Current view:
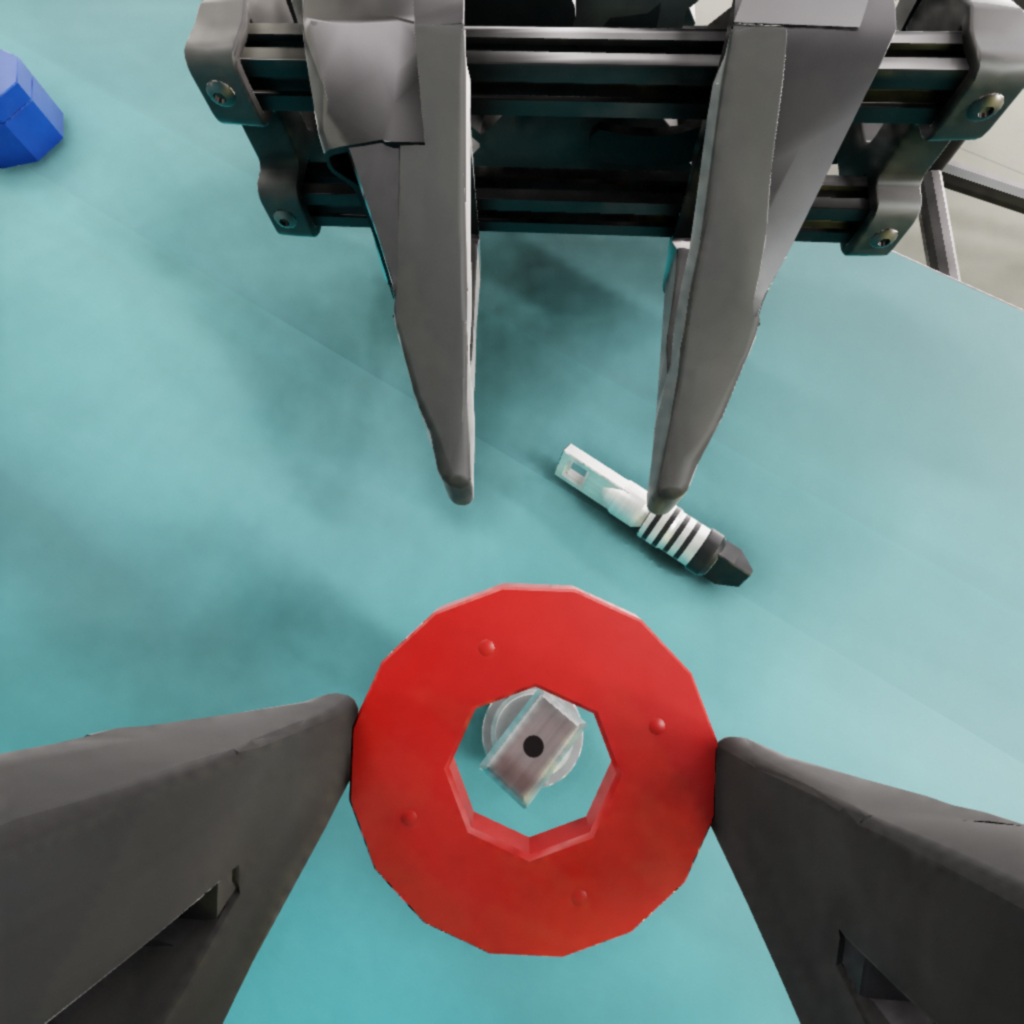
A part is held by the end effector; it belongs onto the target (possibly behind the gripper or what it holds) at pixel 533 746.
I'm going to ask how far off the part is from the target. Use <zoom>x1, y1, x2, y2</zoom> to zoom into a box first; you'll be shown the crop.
<zoom>250, 414, 860, 1024</zoom>
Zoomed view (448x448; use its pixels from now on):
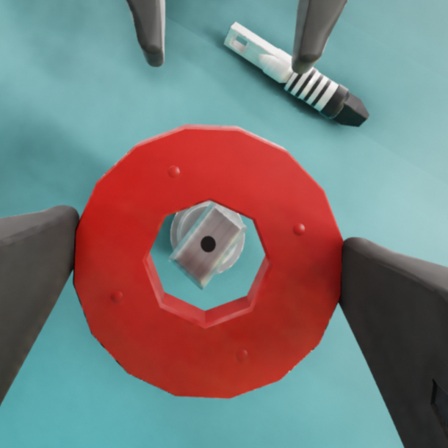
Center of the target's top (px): (208,244)
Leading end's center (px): (206,250)
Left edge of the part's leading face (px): (79,251)
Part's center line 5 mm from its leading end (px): (207,263)
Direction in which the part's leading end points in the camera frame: [0.01, 0.01, 1.00]
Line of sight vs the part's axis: 22 degrees
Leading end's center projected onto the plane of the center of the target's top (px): (206,245)

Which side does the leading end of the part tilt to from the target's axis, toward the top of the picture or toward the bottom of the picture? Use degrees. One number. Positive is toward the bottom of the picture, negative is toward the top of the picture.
-18

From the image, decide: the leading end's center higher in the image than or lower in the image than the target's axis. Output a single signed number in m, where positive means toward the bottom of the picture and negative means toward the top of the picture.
0.0002
